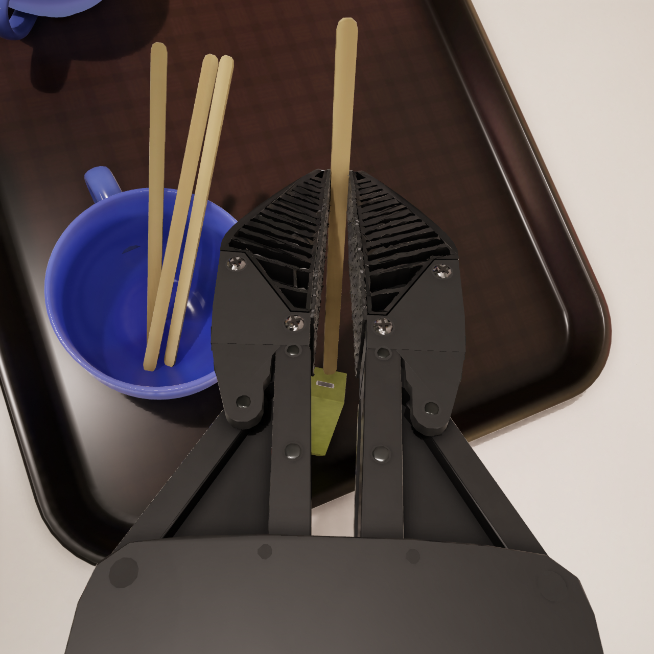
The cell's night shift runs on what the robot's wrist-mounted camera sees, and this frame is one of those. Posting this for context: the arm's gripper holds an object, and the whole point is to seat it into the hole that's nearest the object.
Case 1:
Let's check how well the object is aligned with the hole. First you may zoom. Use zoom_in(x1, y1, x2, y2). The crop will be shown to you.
zoom_in(280, 320, 380, 420)
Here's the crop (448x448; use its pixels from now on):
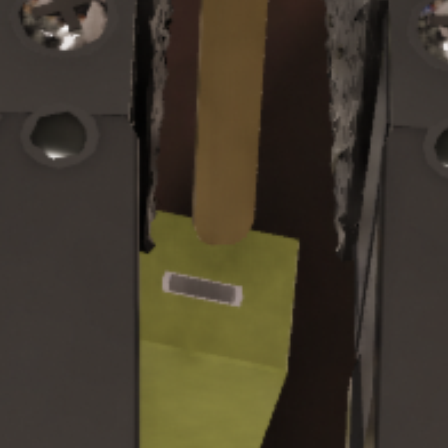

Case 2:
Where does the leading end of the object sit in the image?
[222, 240]

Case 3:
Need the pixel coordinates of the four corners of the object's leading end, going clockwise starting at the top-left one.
[195, 237], [246, 232], [249, 243], [197, 247]

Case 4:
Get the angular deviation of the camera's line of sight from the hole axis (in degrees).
40°

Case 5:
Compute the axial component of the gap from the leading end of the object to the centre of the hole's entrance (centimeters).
0.81 cm

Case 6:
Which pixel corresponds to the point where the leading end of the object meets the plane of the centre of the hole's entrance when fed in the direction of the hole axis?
[205, 292]

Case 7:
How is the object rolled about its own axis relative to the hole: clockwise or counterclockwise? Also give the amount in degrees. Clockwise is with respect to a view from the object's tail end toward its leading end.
Counterclockwise, 14°

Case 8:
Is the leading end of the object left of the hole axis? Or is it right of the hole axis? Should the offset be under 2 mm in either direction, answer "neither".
neither

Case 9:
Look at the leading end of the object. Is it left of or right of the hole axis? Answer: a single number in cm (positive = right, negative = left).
0.04
